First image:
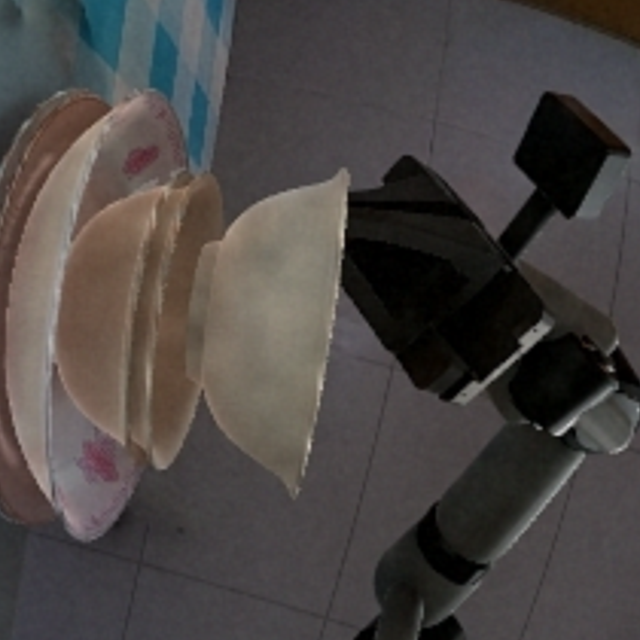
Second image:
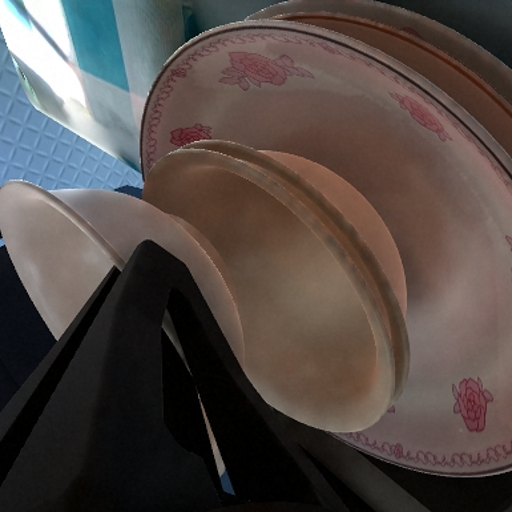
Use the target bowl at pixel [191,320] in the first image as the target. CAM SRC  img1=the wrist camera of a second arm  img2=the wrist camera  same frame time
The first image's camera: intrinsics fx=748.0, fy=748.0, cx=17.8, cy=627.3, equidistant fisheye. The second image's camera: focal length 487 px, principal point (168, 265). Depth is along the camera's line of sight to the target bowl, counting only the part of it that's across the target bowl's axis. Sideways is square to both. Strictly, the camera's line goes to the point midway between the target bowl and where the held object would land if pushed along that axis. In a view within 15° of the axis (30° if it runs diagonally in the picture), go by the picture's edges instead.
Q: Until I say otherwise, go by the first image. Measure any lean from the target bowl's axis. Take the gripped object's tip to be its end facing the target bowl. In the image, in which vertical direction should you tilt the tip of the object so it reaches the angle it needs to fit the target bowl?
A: Up

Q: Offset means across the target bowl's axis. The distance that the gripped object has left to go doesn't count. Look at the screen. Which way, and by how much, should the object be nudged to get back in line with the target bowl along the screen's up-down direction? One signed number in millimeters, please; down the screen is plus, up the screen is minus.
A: +3.9 mm

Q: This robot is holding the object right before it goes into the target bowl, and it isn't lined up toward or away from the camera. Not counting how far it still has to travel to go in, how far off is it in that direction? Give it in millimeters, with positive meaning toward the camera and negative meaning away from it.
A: +21.5 mm

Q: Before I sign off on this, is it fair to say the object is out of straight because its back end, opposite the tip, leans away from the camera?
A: Yes

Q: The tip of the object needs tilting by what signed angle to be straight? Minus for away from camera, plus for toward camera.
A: -3°

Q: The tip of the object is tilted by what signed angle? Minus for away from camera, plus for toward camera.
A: +3°
